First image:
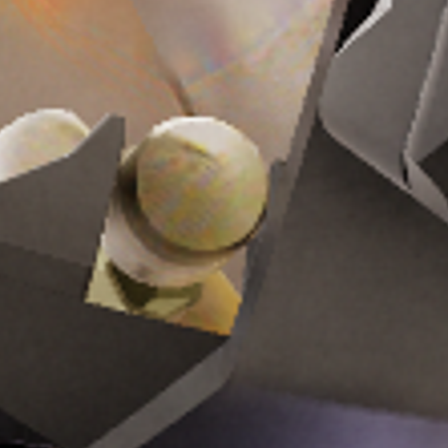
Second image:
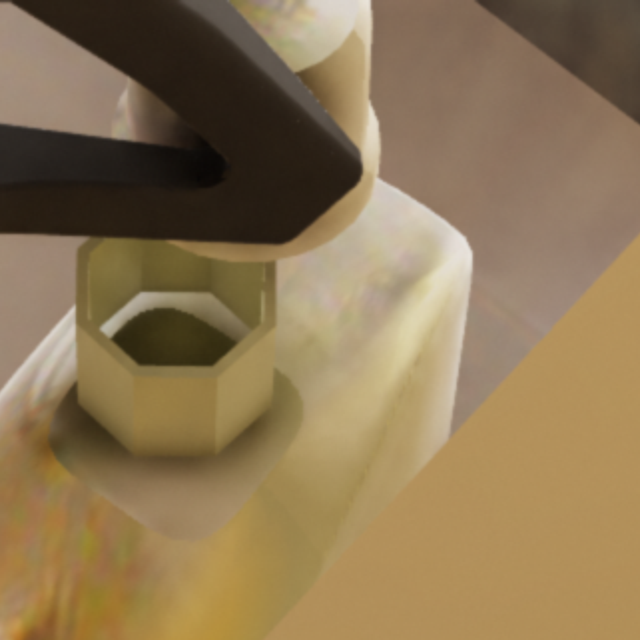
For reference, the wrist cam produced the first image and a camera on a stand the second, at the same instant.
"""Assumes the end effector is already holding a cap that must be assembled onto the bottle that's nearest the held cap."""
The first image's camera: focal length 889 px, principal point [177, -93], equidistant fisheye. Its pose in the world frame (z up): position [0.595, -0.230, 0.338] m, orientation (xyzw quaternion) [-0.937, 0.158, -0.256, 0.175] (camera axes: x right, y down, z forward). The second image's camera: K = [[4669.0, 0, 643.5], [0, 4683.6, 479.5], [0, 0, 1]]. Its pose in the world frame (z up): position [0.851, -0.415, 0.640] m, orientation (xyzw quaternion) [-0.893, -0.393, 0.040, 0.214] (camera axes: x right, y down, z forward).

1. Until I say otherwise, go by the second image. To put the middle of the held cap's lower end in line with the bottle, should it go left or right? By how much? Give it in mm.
7.3 mm left

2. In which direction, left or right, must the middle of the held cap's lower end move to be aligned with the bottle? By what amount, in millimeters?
7.3 mm left

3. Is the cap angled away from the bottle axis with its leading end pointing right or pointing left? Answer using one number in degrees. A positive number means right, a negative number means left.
0

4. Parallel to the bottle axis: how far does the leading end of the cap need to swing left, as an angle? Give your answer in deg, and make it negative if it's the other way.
0

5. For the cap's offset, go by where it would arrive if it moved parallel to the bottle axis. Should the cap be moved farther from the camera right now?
No

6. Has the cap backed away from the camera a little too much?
Yes

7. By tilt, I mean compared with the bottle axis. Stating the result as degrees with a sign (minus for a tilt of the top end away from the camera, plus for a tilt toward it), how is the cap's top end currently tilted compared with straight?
-12°

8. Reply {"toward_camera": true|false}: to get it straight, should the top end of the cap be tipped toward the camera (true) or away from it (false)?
{"toward_camera": true}

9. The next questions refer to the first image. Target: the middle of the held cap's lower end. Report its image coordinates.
[167, 213]

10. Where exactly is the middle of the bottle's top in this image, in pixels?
[158, 266]

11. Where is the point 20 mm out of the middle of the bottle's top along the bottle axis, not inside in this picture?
[200, 260]

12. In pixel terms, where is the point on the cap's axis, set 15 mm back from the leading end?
[186, 198]

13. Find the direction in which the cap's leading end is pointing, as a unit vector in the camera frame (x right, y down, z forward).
[-0.23, 0.50, 0.83]

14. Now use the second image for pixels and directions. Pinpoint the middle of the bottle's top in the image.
[176, 287]

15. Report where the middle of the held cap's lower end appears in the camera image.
[245, 159]

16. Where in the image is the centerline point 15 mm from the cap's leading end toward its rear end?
[249, 69]

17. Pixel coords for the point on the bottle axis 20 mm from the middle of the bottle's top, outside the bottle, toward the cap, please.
[177, 205]

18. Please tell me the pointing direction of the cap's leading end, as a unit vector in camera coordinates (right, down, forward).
[-0.10, 0.60, 0.80]

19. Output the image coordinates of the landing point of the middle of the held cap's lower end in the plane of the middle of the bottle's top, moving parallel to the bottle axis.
[242, 227]

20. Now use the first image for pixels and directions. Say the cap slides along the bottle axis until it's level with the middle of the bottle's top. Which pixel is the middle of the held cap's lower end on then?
[135, 222]

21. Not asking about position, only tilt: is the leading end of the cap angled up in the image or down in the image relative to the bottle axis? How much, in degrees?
7° down

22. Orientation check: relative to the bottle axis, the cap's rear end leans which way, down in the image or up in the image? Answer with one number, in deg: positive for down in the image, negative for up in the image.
-7
